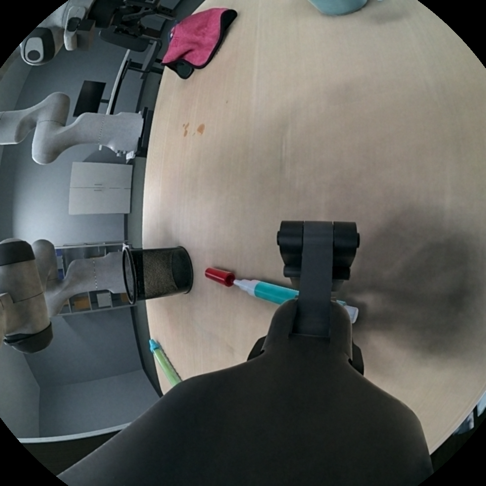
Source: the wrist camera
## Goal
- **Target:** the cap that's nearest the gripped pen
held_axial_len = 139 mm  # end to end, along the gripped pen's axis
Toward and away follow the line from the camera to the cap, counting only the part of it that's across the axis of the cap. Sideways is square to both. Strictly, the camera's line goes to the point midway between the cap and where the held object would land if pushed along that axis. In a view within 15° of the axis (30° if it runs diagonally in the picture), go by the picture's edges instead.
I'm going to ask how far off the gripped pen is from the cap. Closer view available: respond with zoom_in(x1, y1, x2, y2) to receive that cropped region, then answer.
zoom_in(160, 240, 260, 340)
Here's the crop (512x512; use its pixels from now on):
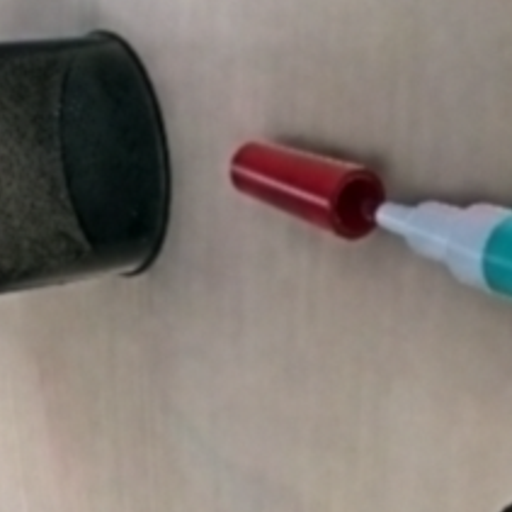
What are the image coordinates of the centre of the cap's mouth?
x=358, y=204
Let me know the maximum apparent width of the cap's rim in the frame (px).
55 px
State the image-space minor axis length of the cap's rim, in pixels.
41 px
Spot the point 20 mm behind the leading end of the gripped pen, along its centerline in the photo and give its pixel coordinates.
x=426, y=227
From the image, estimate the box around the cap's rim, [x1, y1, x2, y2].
[336, 177, 379, 231]
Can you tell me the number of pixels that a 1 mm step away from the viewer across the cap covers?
3.4
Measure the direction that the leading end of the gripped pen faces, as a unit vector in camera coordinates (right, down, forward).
[-0.67, -0.07, 0.74]
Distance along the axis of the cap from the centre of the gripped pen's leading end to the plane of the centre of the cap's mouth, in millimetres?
4.5 mm
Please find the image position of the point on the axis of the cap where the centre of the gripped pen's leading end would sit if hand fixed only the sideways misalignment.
x=371, y=209
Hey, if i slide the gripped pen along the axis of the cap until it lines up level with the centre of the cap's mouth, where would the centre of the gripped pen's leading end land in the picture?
x=351, y=203
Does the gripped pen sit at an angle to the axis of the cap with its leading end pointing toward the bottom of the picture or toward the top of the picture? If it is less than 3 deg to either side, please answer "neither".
neither
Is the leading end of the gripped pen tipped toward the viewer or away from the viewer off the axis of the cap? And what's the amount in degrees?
away, 1 deg
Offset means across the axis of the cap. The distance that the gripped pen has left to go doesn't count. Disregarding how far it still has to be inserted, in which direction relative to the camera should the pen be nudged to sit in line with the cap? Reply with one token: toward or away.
away
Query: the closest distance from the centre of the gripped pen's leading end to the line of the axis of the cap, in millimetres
1.9 mm
